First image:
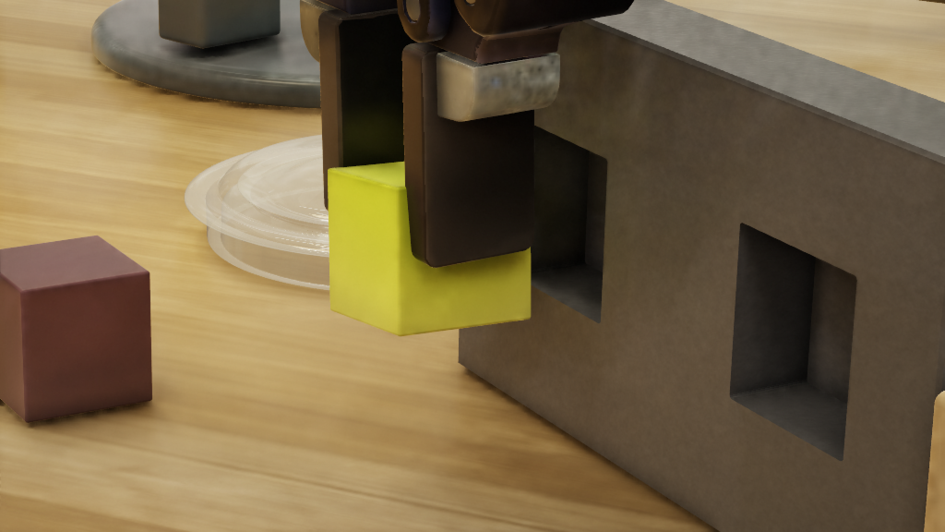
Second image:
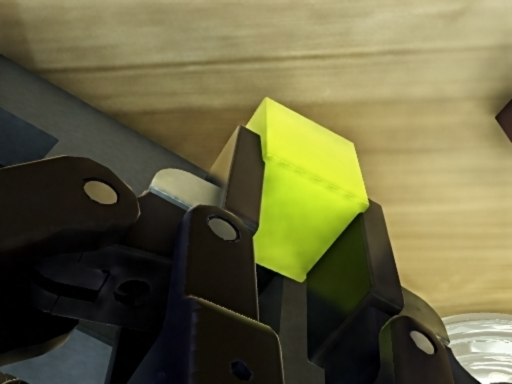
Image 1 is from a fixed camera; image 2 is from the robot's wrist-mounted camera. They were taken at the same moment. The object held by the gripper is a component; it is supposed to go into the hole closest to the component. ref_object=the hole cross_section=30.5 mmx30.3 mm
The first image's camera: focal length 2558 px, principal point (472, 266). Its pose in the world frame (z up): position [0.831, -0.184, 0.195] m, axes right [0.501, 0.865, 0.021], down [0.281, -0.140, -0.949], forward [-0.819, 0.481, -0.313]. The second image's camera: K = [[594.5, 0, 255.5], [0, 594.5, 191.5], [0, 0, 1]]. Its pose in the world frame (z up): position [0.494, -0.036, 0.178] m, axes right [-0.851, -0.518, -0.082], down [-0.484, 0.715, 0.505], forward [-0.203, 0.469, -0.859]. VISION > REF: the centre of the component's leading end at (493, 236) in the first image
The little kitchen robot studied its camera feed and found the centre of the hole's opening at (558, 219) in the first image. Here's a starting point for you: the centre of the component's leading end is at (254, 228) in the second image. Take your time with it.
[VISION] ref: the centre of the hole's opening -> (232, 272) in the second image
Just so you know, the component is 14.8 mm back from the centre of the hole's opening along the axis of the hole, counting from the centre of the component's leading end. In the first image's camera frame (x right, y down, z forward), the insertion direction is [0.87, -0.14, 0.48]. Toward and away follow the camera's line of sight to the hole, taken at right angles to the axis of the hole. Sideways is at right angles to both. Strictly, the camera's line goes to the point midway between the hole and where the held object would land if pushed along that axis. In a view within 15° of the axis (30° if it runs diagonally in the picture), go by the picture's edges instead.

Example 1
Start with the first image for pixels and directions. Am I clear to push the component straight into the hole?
No. Twist the component 7° clockwise, as seen from its tail end. Shift the component 0.0019 m away from the camera. Then push it straight in.

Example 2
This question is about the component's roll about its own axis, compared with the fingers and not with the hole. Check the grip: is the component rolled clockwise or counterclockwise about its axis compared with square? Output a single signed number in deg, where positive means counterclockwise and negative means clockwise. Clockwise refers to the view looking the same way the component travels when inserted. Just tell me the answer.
6

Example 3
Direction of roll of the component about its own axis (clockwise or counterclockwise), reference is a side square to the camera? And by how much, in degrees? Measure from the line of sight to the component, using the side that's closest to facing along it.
Clockwise, 12°

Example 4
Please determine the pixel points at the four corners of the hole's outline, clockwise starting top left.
(517, 117), (607, 159), (600, 324), (512, 274)

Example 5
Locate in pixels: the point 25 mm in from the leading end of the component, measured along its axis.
(369, 250)

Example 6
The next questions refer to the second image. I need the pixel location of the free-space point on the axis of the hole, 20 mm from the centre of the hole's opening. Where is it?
(273, 218)

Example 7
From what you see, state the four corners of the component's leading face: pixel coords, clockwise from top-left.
(211, 176), (295, 216), (302, 284), (205, 242)

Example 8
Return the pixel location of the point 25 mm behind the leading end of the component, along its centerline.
(311, 152)

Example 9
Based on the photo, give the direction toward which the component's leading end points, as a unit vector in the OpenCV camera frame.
[-0.51, 0.70, 0.51]

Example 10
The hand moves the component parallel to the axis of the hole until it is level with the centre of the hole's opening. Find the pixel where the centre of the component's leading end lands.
(224, 267)

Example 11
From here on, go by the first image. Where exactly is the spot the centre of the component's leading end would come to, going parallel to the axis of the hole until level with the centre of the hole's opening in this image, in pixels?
(564, 224)
